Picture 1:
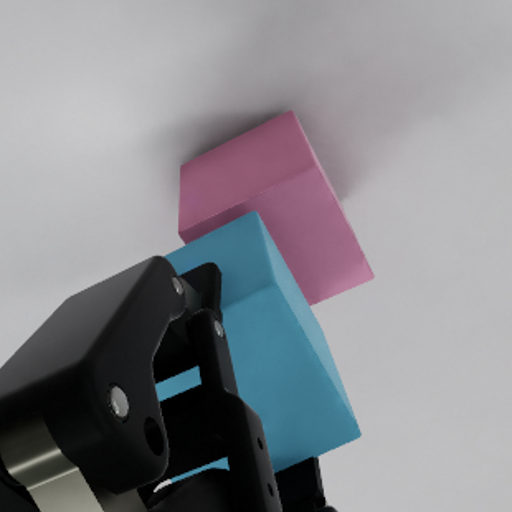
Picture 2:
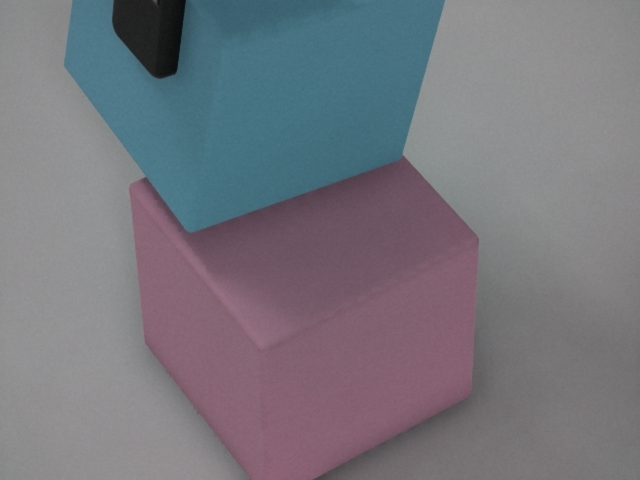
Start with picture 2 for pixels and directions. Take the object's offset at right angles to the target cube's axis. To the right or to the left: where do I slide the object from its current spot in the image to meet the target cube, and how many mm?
To the right, 15.7 mm
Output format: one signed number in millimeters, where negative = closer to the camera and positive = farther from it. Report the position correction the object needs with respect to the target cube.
-22.5
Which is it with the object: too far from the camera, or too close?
Too far from the camera, 22.5 mm.
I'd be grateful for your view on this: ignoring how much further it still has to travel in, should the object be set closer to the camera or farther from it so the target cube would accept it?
closer
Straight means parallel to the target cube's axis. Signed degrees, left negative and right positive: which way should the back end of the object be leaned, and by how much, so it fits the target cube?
-11°
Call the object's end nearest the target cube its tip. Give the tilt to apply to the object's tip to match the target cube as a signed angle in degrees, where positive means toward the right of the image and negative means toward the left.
+11°
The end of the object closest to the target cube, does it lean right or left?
It leans left.
